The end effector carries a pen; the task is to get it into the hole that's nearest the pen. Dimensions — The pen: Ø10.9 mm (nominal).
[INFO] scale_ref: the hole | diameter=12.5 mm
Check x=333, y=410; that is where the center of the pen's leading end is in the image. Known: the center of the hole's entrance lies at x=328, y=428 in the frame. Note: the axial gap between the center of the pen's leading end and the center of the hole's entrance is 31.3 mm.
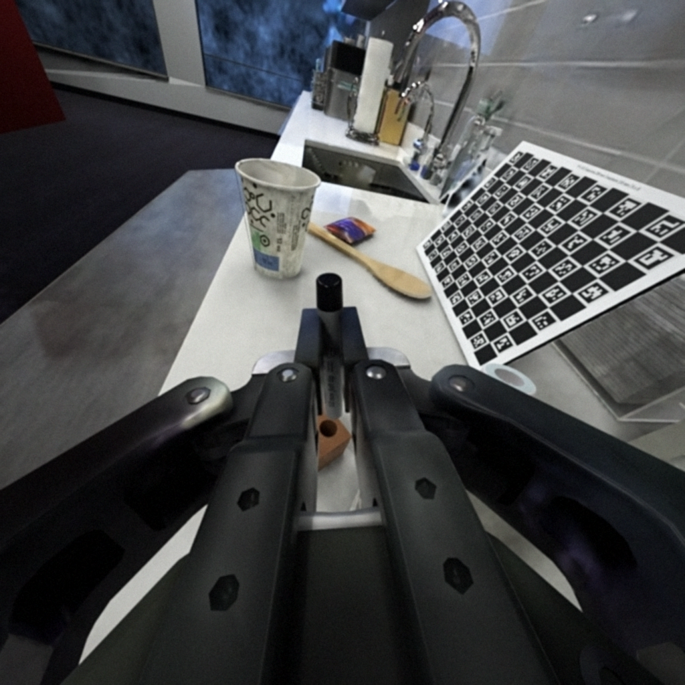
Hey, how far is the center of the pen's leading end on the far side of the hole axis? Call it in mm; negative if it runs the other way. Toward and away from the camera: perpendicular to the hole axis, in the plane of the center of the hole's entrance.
-4

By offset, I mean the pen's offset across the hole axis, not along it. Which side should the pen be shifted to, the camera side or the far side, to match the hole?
The far side, 4 mm.

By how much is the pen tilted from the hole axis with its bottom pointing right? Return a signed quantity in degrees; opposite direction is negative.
10

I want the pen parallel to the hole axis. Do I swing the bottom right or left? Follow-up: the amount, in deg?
10° left

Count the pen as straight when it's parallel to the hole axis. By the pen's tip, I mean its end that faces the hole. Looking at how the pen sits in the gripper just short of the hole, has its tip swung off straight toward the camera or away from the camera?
Its tip has swung 3° away from the camera.

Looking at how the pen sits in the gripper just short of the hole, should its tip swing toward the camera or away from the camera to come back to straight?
Its tip should swing 3° toward the camera.
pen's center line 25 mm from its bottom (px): x=332, y=386
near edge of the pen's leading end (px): x=330, y=419
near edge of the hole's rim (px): x=325, y=436
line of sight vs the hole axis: 26°
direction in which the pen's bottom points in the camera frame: [-0.01, 0.69, 0.72]
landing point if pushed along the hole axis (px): x=325, y=433
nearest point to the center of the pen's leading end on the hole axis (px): x=336, y=405
